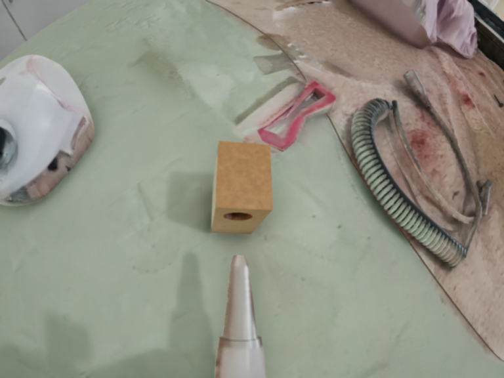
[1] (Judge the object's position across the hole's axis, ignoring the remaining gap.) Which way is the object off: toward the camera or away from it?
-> Toward the camera, 2.8 mm.

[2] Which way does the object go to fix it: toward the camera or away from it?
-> Away from the camera, 2.8 mm.

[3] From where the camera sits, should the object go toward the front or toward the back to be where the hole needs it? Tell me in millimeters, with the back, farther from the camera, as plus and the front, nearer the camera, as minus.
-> +2.8 mm

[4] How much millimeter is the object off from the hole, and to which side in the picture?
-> 0.8 mm to the right
